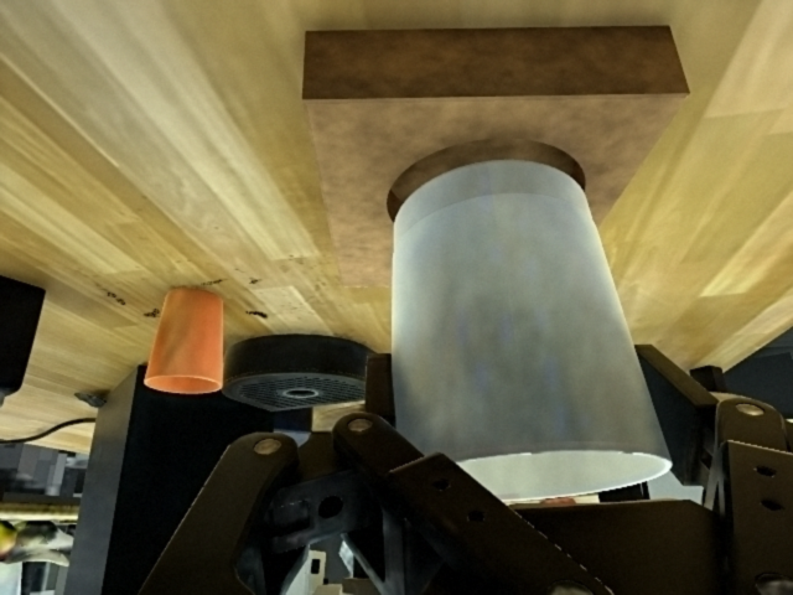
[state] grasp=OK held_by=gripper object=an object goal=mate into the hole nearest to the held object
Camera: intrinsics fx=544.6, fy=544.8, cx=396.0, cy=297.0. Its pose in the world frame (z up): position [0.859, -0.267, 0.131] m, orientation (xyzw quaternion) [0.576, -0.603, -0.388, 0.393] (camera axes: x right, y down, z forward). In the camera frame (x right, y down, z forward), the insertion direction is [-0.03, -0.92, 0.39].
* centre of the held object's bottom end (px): (487, 223)
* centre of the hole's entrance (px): (483, 202)
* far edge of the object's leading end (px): (493, 270)
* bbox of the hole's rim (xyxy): [386, 138, 585, 248]
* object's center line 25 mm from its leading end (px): (497, 287)
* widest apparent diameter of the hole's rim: 200 px
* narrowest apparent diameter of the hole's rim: 107 px
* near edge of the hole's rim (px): (477, 140)
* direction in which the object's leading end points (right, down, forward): [-0.04, -0.88, 0.47]
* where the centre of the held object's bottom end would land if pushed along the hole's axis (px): (485, 195)
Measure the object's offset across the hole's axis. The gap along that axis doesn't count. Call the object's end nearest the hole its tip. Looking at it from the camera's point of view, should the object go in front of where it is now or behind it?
behind
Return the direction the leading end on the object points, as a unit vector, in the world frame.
[-0.09, 0.01, -1.00]
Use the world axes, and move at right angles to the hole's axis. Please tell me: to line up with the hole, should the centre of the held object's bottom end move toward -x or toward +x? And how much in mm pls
4.5 mm -x
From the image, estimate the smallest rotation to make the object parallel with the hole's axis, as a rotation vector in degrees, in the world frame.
[-1, -5, 0]
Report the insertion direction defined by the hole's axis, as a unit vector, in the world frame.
[0.00, 0.00, -1.00]
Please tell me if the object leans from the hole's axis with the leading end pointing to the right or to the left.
left
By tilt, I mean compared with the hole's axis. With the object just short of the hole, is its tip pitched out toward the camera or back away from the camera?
Back away from the camera
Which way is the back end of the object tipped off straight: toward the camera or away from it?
The back end is tipped toward the camera.
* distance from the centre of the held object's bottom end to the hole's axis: 4.5 mm
